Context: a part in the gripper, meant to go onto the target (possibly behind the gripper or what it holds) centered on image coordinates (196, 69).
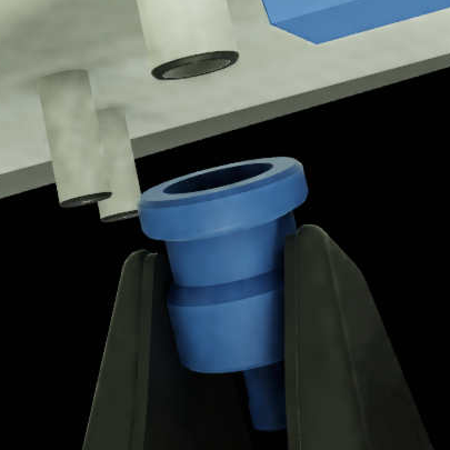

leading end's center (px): (218, 178)
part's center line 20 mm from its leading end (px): (269, 401)
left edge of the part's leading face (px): (134, 197)
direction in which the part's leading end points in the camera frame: [-0.22, -0.97, -0.06]
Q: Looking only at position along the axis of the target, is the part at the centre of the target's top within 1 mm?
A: no
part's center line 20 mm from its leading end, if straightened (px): (268, 413)
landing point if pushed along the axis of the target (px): (191, 52)
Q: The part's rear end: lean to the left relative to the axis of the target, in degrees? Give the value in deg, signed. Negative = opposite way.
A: -1
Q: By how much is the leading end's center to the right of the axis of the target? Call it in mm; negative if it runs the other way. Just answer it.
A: -0.1
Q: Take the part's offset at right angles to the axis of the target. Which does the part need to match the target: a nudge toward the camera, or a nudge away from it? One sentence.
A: It needs a nudge away from the camera.
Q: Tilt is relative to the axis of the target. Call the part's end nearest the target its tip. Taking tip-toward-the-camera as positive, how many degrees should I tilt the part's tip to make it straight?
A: -15 degrees
